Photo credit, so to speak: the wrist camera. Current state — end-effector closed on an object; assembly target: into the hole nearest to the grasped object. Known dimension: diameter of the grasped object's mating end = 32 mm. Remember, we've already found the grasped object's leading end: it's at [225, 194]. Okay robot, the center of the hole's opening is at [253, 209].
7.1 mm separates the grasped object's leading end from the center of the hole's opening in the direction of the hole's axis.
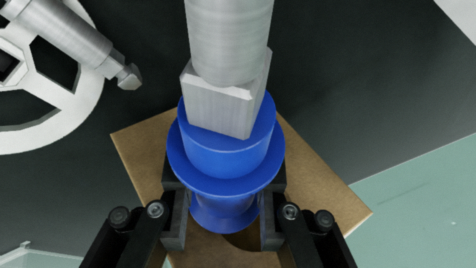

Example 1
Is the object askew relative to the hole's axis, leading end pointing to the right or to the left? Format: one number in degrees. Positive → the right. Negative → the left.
-1
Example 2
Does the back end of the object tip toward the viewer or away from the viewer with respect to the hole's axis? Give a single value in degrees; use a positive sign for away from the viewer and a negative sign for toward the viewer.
-5
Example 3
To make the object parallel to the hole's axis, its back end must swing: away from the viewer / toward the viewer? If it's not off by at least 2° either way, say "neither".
away
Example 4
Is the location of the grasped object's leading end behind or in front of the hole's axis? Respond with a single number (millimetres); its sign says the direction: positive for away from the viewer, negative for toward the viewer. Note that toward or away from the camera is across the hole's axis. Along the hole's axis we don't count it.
1.8
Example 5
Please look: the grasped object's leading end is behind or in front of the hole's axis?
behind
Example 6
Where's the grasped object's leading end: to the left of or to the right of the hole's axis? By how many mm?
left, 13.0 mm
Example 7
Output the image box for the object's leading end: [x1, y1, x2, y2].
[187, 160, 262, 233]
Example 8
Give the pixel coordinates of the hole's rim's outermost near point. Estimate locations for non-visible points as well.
[249, 251]
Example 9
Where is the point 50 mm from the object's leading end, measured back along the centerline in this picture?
[226, 130]
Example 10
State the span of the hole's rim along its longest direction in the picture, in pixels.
82 px
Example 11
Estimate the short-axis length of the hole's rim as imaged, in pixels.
77 px
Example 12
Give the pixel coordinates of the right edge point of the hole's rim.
[294, 215]
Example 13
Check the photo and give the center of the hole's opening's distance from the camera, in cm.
12.7 cm
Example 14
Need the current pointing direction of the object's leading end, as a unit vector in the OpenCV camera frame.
[-0.05, 0.53, 0.85]
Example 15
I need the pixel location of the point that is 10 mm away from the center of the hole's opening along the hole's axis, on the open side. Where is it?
[256, 199]
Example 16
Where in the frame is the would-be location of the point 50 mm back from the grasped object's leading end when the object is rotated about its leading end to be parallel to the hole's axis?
[227, 117]
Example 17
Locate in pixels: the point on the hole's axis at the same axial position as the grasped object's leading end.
[255, 202]
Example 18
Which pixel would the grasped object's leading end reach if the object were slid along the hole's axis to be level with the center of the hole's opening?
[225, 201]
